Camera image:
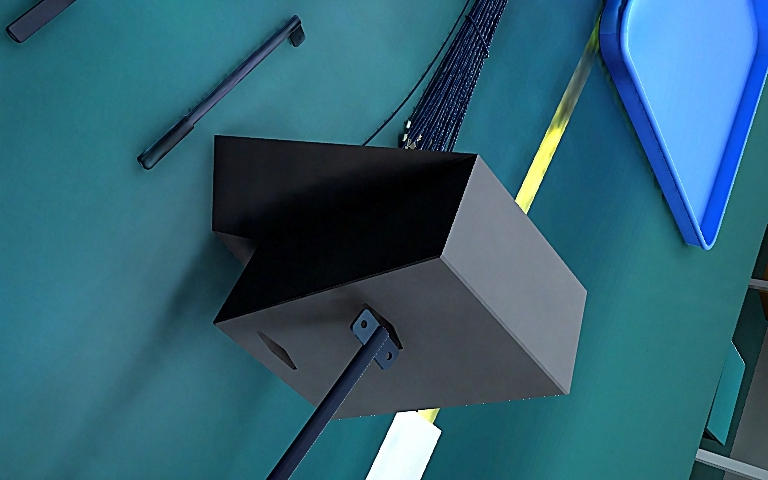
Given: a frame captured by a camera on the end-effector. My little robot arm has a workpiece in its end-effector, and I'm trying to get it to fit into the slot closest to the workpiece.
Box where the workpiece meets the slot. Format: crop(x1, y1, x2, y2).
crop(200, 200, 480, 480)
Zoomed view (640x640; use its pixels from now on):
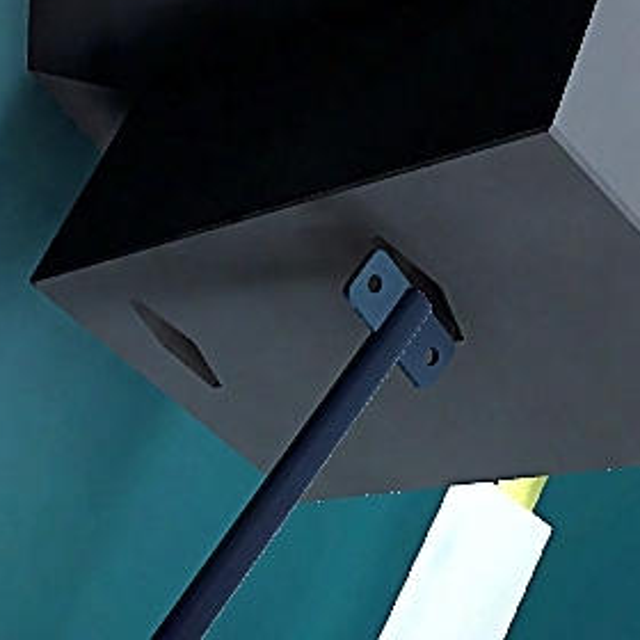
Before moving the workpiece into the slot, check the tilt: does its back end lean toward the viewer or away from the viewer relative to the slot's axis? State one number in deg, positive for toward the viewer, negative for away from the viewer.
-6.9
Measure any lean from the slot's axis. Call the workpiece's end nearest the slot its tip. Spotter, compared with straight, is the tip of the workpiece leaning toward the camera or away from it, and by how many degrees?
Toward the camera, 6.9°
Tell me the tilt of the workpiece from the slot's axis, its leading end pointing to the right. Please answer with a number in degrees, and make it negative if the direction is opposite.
12.6
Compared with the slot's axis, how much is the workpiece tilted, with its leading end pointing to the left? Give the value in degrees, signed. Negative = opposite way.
-12.6
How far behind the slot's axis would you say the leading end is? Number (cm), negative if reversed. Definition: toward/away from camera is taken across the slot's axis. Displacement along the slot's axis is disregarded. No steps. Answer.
-0.72
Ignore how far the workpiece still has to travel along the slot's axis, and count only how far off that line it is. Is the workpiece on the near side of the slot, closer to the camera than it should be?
Yes
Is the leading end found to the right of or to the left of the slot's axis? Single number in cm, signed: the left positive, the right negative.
-0.02
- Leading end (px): (418, 297)
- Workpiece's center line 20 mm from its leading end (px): (324, 429)
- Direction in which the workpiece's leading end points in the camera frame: [0.53, -0.69, 0.50]
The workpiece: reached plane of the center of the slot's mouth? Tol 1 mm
No
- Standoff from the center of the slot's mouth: 0.54 cm
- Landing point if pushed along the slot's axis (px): (433, 261)
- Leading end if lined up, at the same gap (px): (406, 325)
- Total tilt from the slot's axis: 14.3°
